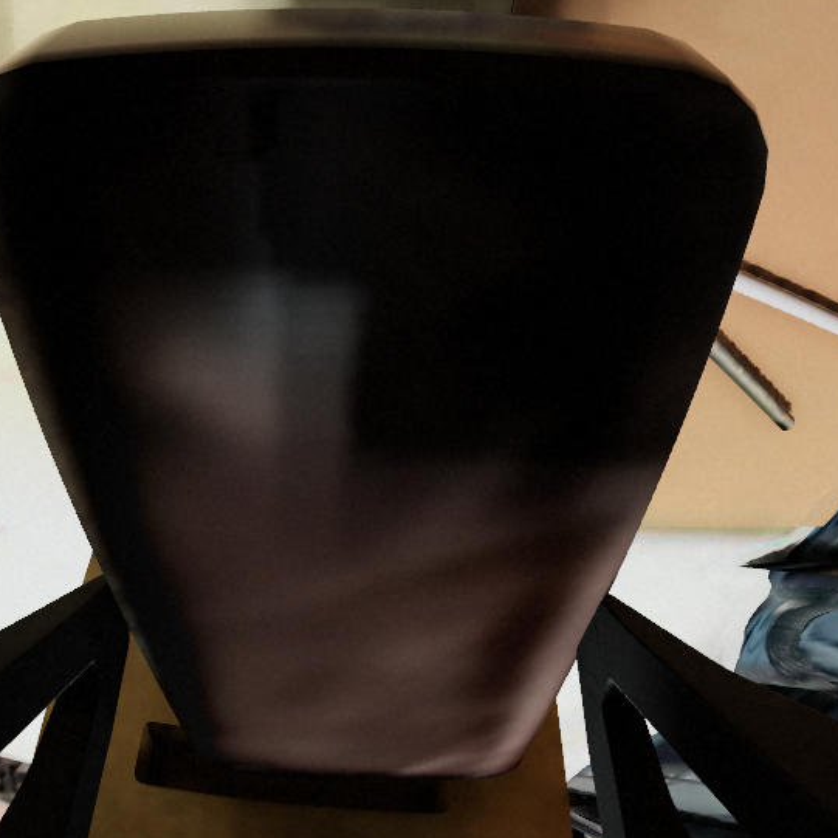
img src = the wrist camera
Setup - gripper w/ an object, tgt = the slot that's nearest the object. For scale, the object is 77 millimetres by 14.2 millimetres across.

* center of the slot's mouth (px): [294, 772]
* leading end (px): [360, 757]
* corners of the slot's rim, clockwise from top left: [144, 720], [448, 751], [450, 813], [132, 781]
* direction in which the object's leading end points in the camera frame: [-0.03, 0.77, 0.64]
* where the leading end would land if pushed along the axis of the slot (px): [356, 766]

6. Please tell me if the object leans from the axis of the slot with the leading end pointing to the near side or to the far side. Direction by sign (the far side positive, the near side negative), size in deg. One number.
2.4

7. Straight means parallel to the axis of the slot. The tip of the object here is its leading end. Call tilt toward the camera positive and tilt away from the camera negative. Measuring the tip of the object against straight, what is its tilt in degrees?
-2.4°

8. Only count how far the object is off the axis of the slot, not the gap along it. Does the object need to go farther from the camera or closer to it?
Closer to the camera, by 6.6 mm.

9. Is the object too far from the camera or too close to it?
Too far from the camera, by 6.6 mm.

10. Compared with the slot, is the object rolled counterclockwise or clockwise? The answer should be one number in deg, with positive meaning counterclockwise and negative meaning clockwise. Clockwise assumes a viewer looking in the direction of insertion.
0.9
